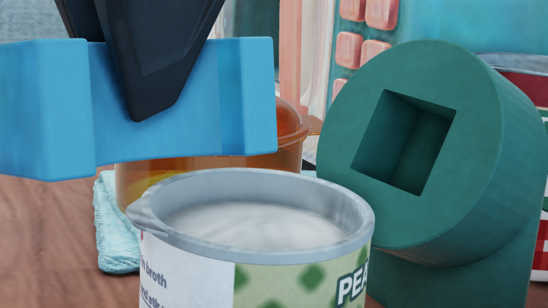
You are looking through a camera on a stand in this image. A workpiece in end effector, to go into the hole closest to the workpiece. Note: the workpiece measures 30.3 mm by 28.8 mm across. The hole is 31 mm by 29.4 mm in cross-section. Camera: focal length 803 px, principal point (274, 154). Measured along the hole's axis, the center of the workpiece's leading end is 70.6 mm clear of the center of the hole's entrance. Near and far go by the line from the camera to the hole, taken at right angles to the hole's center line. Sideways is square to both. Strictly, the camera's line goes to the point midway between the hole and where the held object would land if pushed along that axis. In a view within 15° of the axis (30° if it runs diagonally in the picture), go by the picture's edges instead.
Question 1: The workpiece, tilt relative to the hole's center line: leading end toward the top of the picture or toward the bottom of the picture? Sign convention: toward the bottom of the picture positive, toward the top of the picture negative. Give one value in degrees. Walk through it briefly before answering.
Leading end at (240, 95)
50 mm back along its center line: (64, 107)
If it were straight, that would be at (84, 18)
The difference has a component of 88.1 px toward the bottom of the picture
At about 4.51 px/mm, that's 88.1 / 4.51 = 19.5 mm
Its back end leans asin(19.5 / 50) = 23° that way, so its leading end points toward the top of the picture
=> -23
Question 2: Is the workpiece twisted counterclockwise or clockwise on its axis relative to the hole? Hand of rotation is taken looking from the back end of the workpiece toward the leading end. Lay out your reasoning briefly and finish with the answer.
Across its leading end, its midline runs from (237, 39) to (243, 149)
Matched to the hole, that would run from (245, 40) to (235, 147)
So it's rolled about 13° counterclockwise
=> Counterclockwise
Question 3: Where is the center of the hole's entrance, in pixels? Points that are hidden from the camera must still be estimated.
(401, 140)
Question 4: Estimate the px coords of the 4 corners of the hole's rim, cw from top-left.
(383, 88), (457, 110), (419, 197), (349, 168)
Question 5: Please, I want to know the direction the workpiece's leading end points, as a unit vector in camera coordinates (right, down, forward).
[0.76, -0.10, 0.65]
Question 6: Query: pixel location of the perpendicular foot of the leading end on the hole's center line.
(254, 61)
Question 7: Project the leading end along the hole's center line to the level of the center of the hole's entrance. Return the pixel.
(390, 168)
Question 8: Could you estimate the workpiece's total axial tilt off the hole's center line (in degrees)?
23
